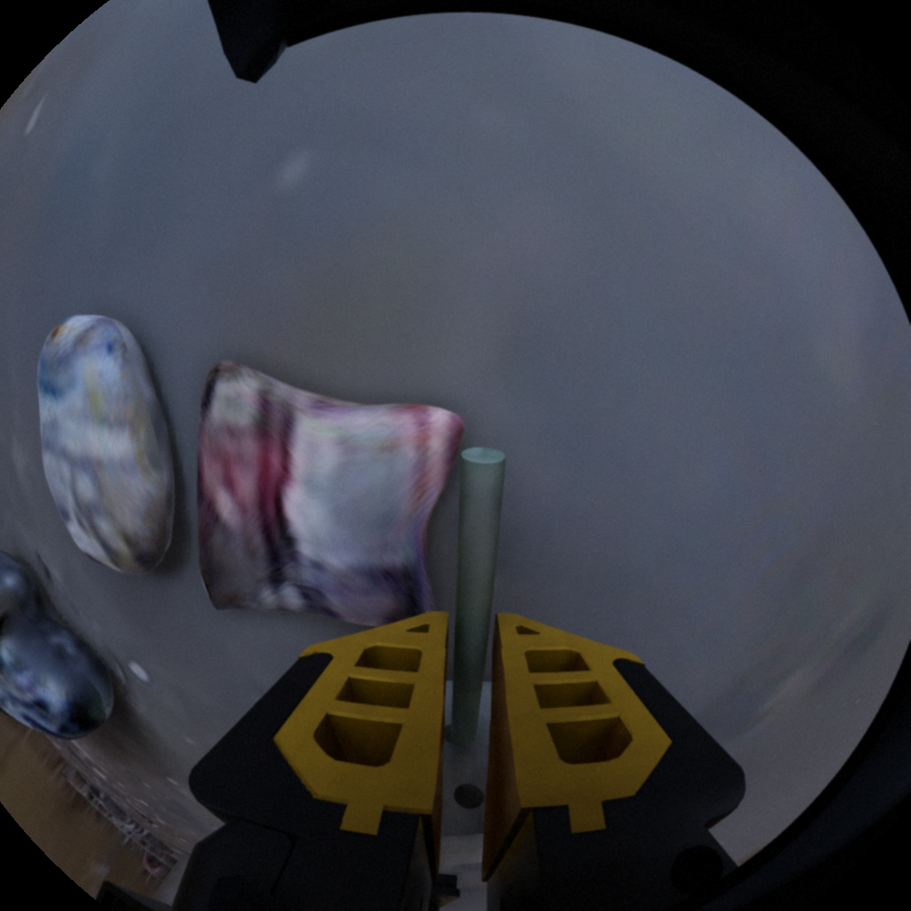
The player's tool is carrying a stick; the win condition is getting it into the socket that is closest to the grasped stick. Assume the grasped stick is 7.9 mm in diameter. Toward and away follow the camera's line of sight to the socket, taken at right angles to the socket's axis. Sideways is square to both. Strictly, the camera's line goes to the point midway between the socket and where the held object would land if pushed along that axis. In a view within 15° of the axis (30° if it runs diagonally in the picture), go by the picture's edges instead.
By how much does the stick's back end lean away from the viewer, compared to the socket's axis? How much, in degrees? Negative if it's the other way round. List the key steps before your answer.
If it were straight, the stick would be seen about 37° from end-on
It's seen about 28° from end-on
Its back end leans 37 - 28 = 9° toward the viewer, so its leading end points away from the viewer
=> -9
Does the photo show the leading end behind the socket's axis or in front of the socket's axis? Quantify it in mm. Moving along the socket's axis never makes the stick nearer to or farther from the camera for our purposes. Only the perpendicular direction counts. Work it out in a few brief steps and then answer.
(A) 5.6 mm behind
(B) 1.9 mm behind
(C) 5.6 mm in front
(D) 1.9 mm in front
Leading end at (463, 734), socket at (455, 734)
Gap along the axis ≈ 9.6 mm
Pushed straight in, it lands at (455, 748)
Its miss has a component of 12.5 px toward the viewer
Scale that way ≈ 2.23 px/mm
Offset = 12.5 / 2.23 = 5.6 mm
=> C
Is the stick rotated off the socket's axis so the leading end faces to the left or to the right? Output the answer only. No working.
Right
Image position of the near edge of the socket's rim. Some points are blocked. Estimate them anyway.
(450, 744)
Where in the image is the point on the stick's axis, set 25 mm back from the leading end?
(466, 694)
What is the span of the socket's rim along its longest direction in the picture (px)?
27
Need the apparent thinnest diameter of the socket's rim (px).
21
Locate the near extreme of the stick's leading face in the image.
(458, 744)
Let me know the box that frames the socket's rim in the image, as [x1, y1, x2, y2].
[442, 724, 469, 745]
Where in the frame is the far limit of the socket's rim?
(460, 725)
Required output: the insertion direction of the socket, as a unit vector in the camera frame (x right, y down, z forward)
[-0.26, 0.93, 0.27]
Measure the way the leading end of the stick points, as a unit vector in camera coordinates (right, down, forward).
[-0.03, 0.93, 0.36]
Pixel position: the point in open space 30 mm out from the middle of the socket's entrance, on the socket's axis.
(481, 684)
